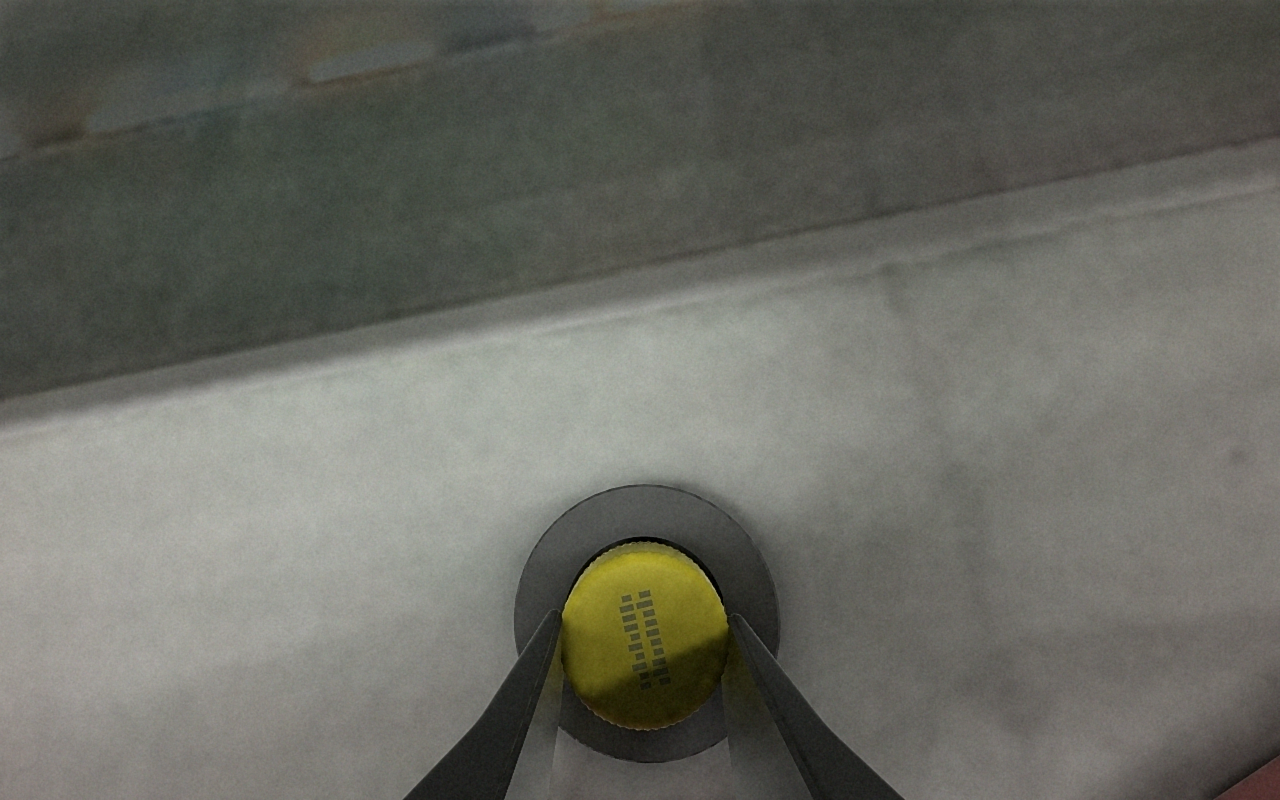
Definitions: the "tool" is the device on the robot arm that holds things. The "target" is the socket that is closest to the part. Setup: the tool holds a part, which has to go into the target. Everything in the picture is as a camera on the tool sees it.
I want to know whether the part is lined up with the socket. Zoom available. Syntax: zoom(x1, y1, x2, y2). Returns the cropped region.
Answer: zoom(540, 400, 840, 700)
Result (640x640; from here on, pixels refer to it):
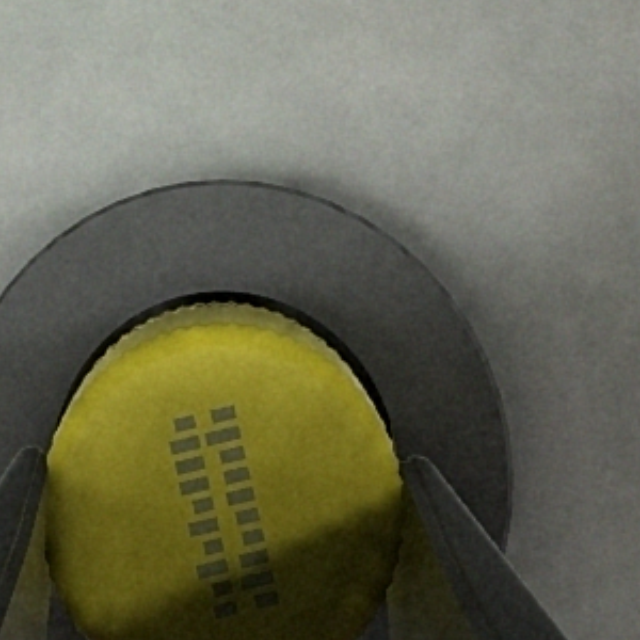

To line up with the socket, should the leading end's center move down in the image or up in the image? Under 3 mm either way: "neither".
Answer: neither

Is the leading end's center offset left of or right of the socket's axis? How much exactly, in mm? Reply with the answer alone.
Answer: 0.1 mm left

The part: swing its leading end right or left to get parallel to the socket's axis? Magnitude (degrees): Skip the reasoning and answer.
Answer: 4.9° right

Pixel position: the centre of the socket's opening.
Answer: (222, 468)

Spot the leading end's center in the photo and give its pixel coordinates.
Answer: (220, 465)

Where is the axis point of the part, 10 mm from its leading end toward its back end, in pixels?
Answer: (221, 488)

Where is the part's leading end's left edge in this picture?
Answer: (59, 465)

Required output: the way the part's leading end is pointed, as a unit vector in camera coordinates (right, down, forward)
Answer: [0.00, 0.14, 0.99]

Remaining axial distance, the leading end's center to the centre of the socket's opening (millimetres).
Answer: Can't tell exactly from nearly end-on: about 0 to 13 mm. A look from the side would settle it.

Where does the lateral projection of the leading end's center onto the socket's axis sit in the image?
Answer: (221, 471)

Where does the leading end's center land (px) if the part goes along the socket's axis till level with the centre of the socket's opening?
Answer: (221, 462)
